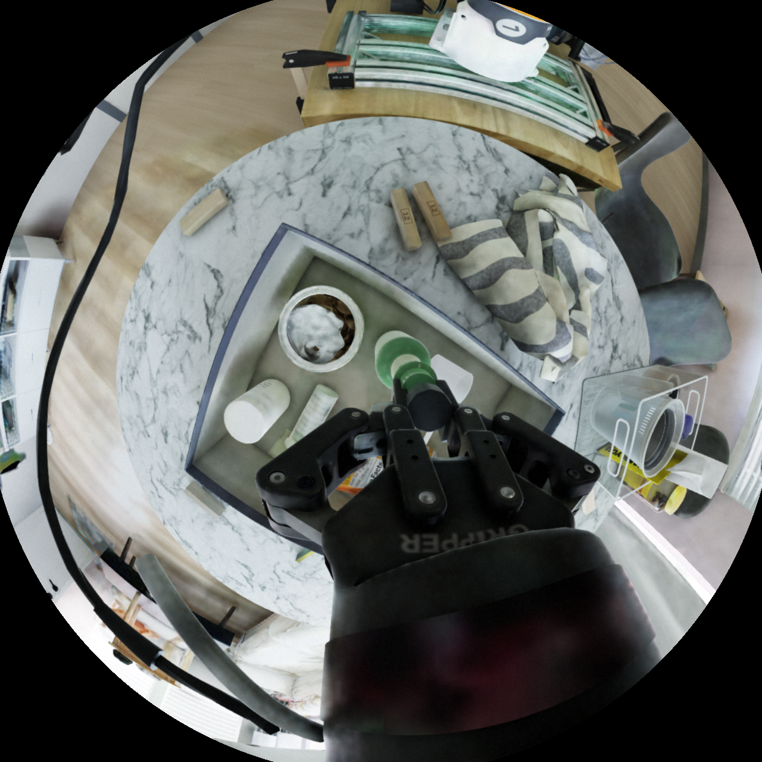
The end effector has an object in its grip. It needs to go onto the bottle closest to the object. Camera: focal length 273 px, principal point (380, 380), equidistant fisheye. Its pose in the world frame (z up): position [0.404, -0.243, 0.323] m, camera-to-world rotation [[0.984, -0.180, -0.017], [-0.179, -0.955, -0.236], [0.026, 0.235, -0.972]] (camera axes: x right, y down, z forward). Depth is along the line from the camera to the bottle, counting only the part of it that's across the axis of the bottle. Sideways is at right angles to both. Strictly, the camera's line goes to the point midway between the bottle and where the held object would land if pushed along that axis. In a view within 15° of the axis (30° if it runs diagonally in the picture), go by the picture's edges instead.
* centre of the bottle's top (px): (419, 391)
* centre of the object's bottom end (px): (424, 402)
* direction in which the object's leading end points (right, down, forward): [-0.01, -0.24, 0.97]
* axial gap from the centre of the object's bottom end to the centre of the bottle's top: 6 mm
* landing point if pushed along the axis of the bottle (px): (422, 399)
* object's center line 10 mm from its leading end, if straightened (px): (428, 408)
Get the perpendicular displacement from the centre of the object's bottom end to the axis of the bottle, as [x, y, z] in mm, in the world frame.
[-1.1, 5.1, 0.0]
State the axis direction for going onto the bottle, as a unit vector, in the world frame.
[0.00, 0.00, -1.00]
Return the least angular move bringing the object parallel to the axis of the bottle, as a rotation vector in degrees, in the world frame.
[0, 1, 0]
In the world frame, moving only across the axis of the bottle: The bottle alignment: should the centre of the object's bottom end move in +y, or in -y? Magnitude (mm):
+y, 5 mm
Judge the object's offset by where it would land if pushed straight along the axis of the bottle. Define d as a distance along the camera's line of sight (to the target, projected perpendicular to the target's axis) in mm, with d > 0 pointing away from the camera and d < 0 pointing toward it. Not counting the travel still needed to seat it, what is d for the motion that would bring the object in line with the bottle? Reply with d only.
-5
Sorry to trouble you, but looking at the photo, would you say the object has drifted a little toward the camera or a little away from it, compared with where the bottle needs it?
away
